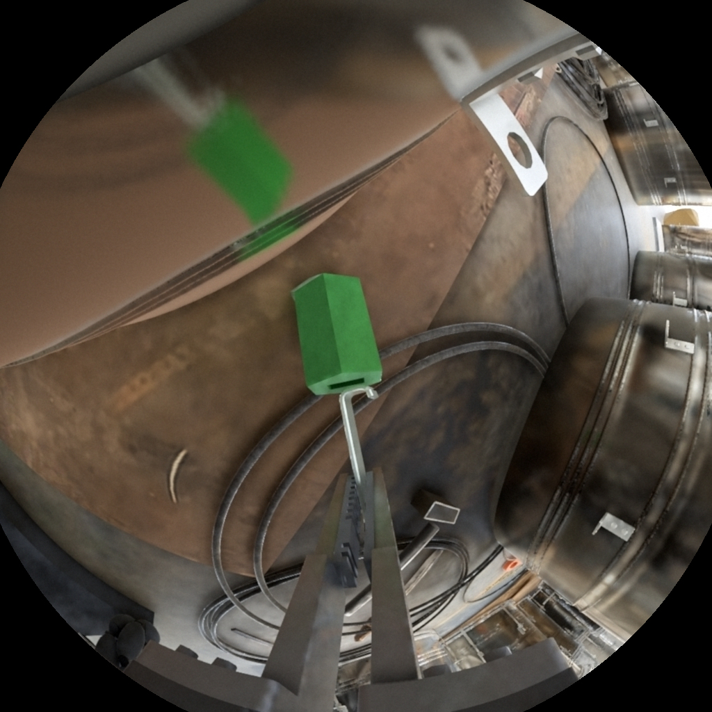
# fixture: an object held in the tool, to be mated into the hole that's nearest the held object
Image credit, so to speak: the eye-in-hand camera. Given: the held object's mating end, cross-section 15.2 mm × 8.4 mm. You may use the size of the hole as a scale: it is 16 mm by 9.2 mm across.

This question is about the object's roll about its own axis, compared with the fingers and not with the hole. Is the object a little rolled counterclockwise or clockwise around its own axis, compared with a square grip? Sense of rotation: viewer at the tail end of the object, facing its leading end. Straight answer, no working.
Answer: Counterclockwise

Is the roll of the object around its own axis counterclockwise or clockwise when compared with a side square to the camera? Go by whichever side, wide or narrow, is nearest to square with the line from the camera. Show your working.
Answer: Across its leading end, its midline runs from [344, 390] to [369, 383]
Square to the camera, that would run from [342, 390] to [370, 384]
So it's rolled about 20° counterclockwise
Final answer: Counterclockwise

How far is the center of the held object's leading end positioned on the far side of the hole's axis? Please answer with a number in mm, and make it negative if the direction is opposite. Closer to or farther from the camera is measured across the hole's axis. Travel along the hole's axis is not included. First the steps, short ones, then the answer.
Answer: Leading end at [356, 387], hole at [346, 383]
Gap along the axis ≈ 2.3 mm
Pushed straight in, it lands at [355, 382]
Its miss has a component of 0.2 px farther from the camera
Scale that way ≈ 0.55 px/mm
Offset = 0.2 / 0.55 = 0.4 mm
Final answer: 0.4

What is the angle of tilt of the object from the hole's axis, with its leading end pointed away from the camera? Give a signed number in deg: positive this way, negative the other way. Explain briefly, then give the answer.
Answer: If it were straight, the object would be seen about 77° from end-on
It's seen about 78° from end-on
Its tail end leans 78 - 77 = 1° farther from the camera, so its leading end points closer to the camera
Final answer: -1

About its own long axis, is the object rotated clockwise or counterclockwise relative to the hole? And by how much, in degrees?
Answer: Counterclockwise, 20°

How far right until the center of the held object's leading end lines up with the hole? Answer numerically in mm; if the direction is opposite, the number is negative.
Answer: -4.1
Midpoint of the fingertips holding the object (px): [363, 483]
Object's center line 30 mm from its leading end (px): [370, 456]
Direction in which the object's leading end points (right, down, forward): [-0.19, -0.93, 0.32]
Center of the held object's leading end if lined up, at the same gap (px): [347, 389]
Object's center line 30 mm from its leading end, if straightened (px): [371, 455]
